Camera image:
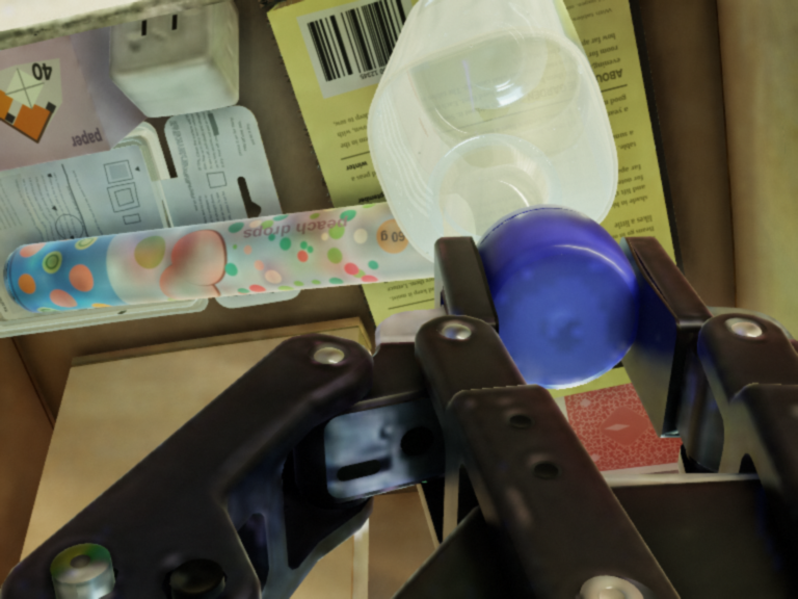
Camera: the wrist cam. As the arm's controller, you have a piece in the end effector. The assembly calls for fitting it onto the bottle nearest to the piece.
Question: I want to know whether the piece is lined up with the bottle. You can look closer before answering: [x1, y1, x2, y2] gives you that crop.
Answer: [360, 60, 710, 410]
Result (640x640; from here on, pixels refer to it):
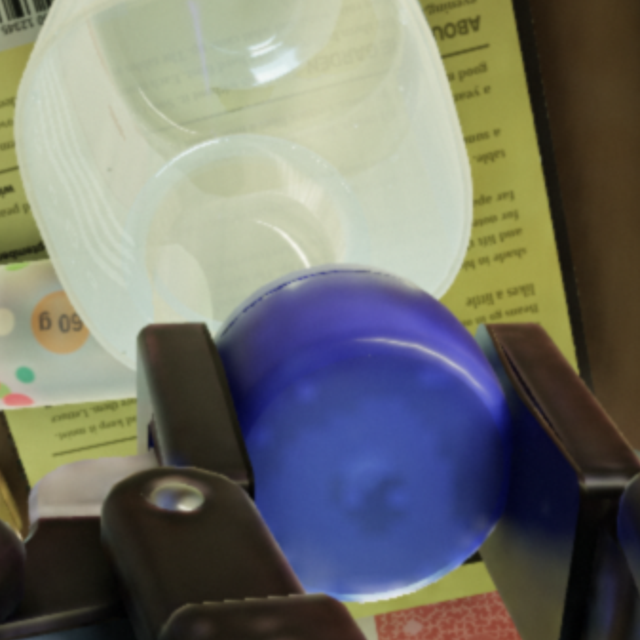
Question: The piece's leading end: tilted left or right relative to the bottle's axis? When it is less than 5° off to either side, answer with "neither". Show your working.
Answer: Leading end at (329, 386)
20 mm back along its center line: (366, 471)
If it were straight, that would be at (339, 479)
The difference has a component of 26.9 px right
At about 10.58 px/mm, that's 26.9 / 10.58 = 2.5 mm
Its tail end leans asin(2.5 / 20) = 7° that way, so its leading end points left
Answer: Left
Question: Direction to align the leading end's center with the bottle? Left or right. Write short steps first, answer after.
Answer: Leading end at (329, 386), bottle at (244, 312)
Gap along the axis ≈ 28.1 mm
Pushed straight on, it lands at (319, 284)
Its miss has a component of 75.5 px right
Scale that way ≈ 8.21 px/mm
Offset = 75.5 / 8.21 = 9.2 mm
Answer: Left
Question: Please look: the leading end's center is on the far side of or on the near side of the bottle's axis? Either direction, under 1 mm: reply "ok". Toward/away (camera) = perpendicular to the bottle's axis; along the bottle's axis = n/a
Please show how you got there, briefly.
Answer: Leading end at (329, 386), bottle at (244, 312)
Gap along the axis ≈ 28.1 mm
Pushed straight on, it lands at (319, 284)
Its miss has a component of 23.4 px to the near side
Scale that way ≈ 7.51 px/mm
Offset = 23.4 / 7.51 = 3.1 mm
Answer: Near side
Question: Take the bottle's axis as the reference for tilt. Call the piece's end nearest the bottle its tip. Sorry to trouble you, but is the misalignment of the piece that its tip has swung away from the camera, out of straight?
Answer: Yes
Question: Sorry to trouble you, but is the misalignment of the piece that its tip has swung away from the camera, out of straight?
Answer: Yes
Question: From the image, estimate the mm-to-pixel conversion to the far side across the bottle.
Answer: 7.4
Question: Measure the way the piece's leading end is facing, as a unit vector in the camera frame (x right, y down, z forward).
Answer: [-0.03, -0.43, 0.90]
